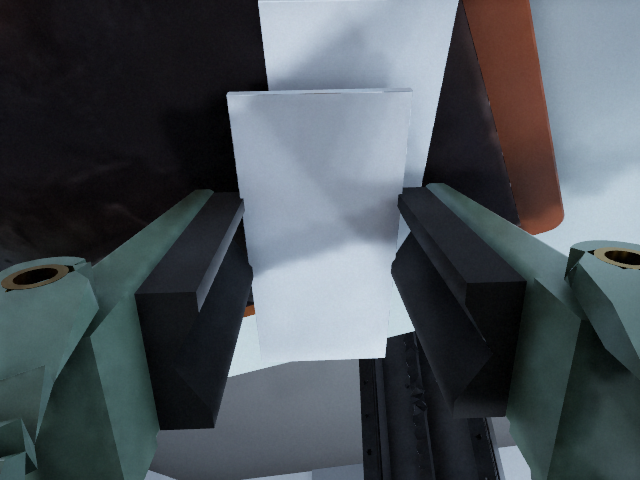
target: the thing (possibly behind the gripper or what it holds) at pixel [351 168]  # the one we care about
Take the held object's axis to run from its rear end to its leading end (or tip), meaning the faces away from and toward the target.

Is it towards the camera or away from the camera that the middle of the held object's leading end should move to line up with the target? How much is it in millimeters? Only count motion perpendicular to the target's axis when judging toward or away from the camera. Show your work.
Leading end at x=321, y=248, target at x=351, y=168
Gap along the axis ≈ 13.9 mm
Pushed straight on, it lands at x=322, y=207
Its miss has a component of 39.0 px away from the camera
Scale that way ≈ 3.0 px/mm
Offset = 39.0 / 3.0 = 13.0 mm
Final answer: 13.0 mm towards
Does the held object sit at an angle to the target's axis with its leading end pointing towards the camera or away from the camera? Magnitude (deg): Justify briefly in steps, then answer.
If it were straight, the held object would be seen about 50° from end-on
It's seen about 36° from end-on
Its rear end leans 50 - 36 = 14° towards the camera, so its leading end points away from the camera
Final answer: 14 degrees away
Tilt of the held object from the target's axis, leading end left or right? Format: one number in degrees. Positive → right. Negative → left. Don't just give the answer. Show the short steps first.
Leading end at x=321, y=248
10 mm back along its center line: x=323, y=274
If it were straight, that would be at x=321, y=282
The difference has a component of 2.8 px right
At about 4.48 px/mm, that's 2.8 / 4.48 = 0.6 mm
Its rear end leans asin(0.6 / 10) = 3° that way, so its leading end points left
Final answer: -3
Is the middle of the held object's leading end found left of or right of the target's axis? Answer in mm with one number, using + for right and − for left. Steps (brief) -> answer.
Leading end at x=321, y=248, target at x=351, y=168
Gap along the axis ≈ 13.9 mm
Pushed straight on, it lands at x=322, y=207
Its miss has a component of 28.5 px left
Scale that way ≈ 4.01 px/mm
Offset = 28.5 / 4.01 = 7.1 mm
Final answer: -7.1
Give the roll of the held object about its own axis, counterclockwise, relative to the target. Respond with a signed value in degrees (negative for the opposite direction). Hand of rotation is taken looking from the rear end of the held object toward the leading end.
-1
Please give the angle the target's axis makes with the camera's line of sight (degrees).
39
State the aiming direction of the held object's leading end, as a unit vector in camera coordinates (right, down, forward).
[-0.04, -0.57, 0.82]
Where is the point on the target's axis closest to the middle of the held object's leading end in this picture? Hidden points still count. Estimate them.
x=352, y=209
